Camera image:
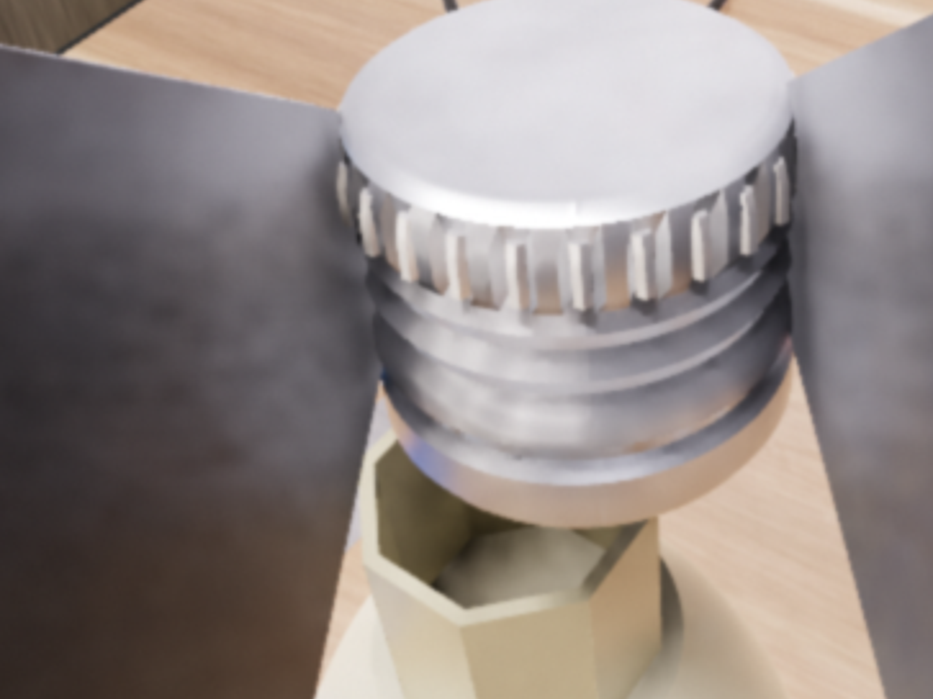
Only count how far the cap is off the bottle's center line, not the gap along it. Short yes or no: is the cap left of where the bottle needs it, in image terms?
No
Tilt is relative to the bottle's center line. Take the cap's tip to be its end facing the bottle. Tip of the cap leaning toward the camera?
Yes
